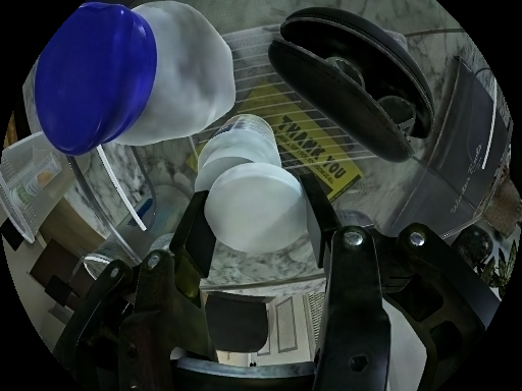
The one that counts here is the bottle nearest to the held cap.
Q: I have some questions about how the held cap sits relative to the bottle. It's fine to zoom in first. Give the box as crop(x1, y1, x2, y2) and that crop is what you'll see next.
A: crop(160, 120, 350, 310)
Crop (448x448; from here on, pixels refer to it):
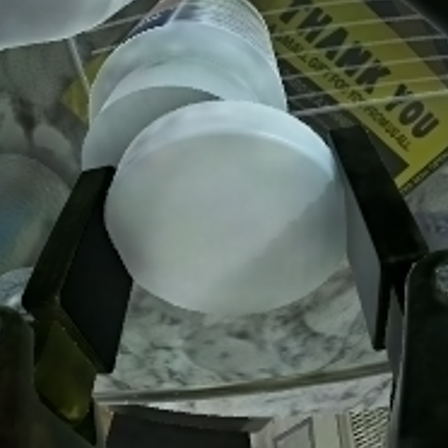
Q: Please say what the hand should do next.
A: Shift the held cap 11.6 mm left and 2.1 mm towards the camera. Then slide it straight on.
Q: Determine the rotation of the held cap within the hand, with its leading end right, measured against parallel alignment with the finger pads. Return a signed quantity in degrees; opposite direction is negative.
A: +1
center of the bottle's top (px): (174, 177)
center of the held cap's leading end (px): (228, 204)
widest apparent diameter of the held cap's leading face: 227 px
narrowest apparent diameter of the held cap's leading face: 181 px
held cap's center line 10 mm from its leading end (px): (227, 238)
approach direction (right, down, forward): [-0.01, -0.57, 0.82]
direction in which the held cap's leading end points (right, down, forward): [0.01, -0.58, 0.82]
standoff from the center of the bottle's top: 4.5 mm
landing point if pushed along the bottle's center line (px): (229, 191)
